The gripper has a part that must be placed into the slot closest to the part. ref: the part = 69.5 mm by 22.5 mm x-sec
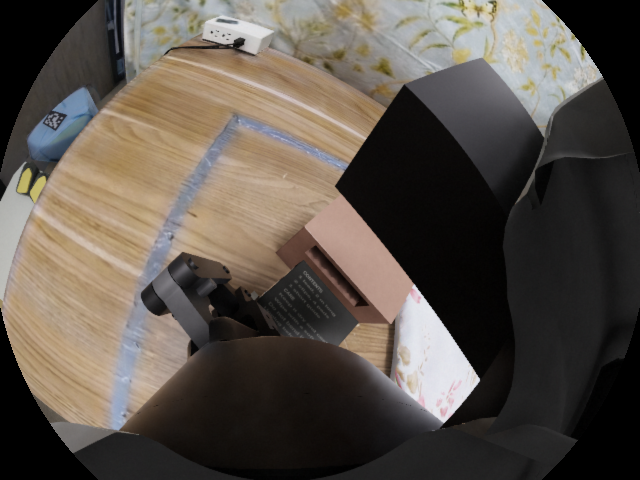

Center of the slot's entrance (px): (336, 278)
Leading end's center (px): (327, 293)
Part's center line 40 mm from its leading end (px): (293, 326)
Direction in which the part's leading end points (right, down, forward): [0.67, -0.58, 0.46]
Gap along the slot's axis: 17.1 mm
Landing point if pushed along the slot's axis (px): (338, 279)
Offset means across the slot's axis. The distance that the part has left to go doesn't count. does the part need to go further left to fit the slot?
yes
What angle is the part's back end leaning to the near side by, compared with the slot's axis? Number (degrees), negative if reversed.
-3
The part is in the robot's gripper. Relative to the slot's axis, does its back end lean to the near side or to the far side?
Far side
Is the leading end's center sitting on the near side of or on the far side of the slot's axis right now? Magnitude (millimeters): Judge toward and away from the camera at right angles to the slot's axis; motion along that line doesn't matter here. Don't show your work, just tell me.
Near side, 1.5 mm
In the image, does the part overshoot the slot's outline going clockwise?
No.
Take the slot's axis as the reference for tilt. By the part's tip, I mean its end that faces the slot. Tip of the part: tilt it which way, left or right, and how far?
4° to the left
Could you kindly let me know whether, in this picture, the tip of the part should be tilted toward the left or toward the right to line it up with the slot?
The tip should be tilted toward the left.
